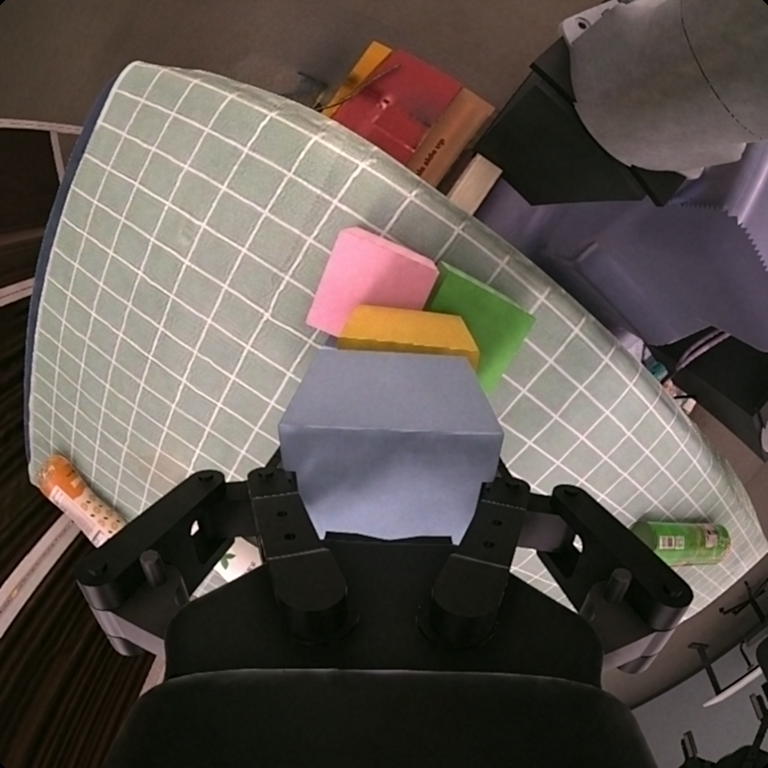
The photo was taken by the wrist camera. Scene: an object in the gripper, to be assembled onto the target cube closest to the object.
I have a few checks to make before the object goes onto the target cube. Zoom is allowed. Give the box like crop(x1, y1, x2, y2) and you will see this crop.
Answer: crop(270, 310, 530, 570)
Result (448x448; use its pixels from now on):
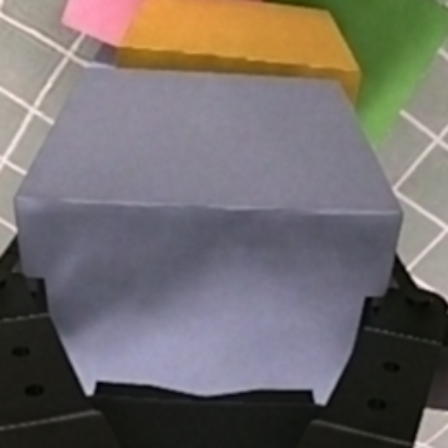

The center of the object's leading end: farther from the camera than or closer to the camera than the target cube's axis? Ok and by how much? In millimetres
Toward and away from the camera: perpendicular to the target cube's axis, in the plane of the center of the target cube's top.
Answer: Farther, 1 mm

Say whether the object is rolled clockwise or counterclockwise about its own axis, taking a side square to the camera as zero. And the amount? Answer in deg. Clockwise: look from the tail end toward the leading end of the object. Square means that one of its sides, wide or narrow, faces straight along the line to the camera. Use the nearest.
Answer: Clockwise, 1°

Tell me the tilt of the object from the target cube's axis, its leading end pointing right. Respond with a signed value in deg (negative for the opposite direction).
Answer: -1

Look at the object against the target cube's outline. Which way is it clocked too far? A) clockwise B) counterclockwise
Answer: B

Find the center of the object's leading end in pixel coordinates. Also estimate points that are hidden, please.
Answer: (207, 184)

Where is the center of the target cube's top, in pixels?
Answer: (226, 168)

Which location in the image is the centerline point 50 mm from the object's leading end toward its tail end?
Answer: (203, 293)

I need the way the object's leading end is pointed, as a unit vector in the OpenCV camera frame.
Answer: [0.03, -0.41, 0.91]

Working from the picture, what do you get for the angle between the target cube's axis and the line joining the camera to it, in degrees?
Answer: 28°

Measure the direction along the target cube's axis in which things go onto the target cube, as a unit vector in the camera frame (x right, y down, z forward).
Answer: [0.05, -0.42, 0.91]

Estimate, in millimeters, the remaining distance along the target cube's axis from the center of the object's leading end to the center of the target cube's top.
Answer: 9 mm

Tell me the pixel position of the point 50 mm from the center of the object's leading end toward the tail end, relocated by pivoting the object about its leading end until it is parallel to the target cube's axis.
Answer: (198, 294)

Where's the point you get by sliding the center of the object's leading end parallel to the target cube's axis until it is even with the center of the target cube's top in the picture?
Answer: (208, 169)

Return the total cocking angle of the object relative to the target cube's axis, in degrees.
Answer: 1°
